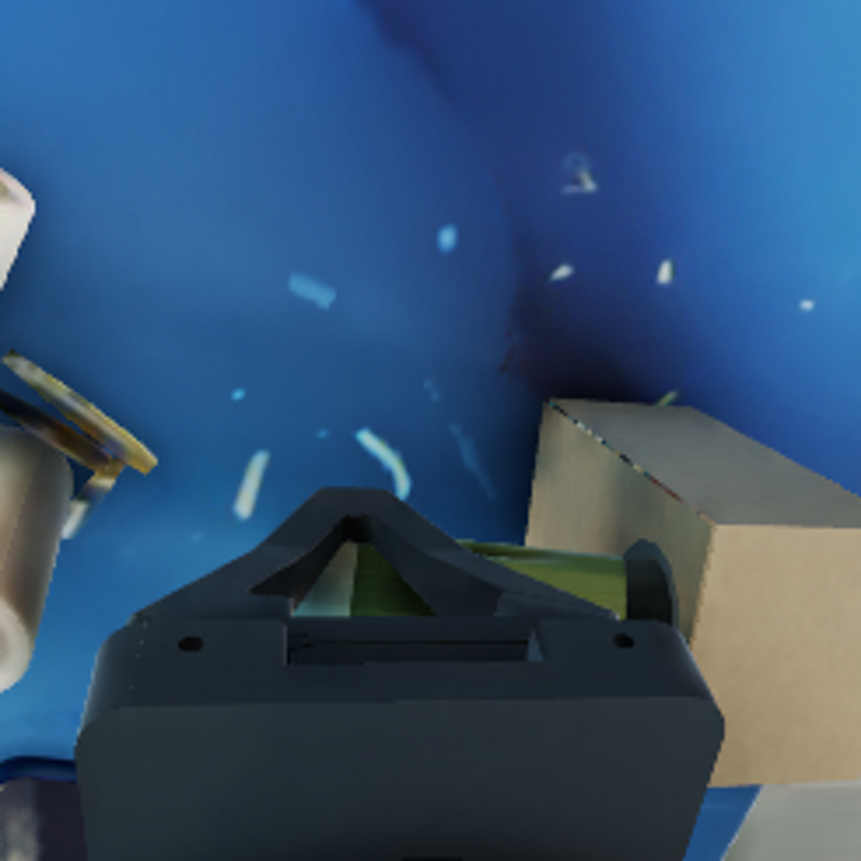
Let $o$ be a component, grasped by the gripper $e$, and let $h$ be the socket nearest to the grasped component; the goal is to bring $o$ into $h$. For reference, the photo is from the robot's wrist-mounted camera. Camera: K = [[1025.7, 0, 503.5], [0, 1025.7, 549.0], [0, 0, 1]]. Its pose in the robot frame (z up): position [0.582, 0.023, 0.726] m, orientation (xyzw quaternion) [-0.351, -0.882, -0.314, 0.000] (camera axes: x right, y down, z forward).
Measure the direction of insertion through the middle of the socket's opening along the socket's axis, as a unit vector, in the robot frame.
[-0.65, 0.76, 0.00]
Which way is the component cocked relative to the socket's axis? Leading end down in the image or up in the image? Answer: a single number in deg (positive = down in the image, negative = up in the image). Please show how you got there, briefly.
Leading end at (613, 621)
50 mm back along its center line: (357, 596)
If it were straight, that would be at (357, 621)
The difference has a component of 26.2 px up in the image
At about 5.33 px/mm, that's 26.2 / 5.33 = 4.9 mm
Its rear end leans asin(4.9 / 50) = 6° that way, so its leading end points down in the image
So: 6
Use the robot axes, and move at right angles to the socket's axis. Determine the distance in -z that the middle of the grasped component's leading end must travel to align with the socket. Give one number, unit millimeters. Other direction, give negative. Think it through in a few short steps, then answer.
Move down in the image ≈ 0.3 mm, along [0.60, 0.52, 0.61]
Move away from the camera ≈ -6.9 mm, along [0.46, 0.40, -0.79]
z: 0.3 × 0.61 + -6.9 × -0.79 = 5.6 mm
So: -5.6
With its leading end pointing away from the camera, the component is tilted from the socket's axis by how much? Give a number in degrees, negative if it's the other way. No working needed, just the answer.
-13
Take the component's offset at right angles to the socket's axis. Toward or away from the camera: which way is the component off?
Away from the camera
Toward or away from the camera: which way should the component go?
Toward the camera
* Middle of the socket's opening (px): (642, 623)
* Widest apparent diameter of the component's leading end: 130 px
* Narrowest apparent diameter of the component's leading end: 22 px
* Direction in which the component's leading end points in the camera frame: [0.99, 0.10, 0.05]
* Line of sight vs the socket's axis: 66°
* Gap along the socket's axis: 3.1 mm
